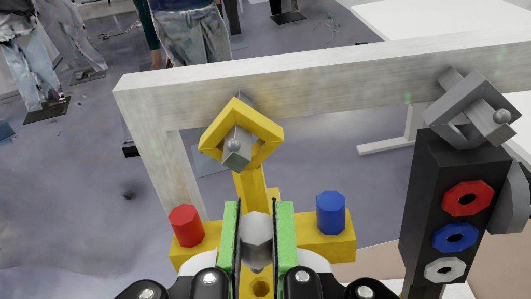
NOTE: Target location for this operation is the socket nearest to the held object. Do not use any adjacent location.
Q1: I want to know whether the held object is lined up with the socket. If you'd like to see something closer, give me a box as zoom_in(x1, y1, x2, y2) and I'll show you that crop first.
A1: zoom_in(210, 199, 310, 299)
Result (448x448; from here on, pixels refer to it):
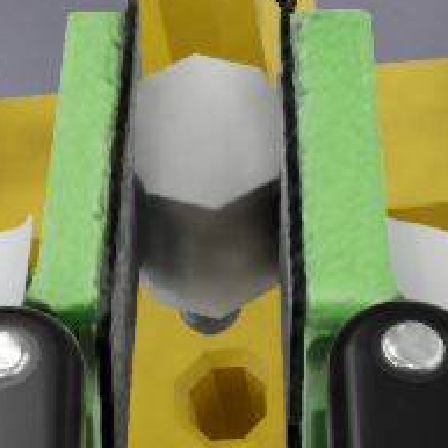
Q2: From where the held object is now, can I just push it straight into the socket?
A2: Not yet. Swing the held object's upper end 5.7° left and 8.3° away from the camera, pivoting on its bottom. Then push it straight in.
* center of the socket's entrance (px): (225, 396)
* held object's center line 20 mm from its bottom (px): (207, 227)
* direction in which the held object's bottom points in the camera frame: [0.00, 0.71, 0.70]
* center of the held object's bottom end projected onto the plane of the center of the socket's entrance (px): (229, 398)
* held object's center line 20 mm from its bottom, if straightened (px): (182, 207)
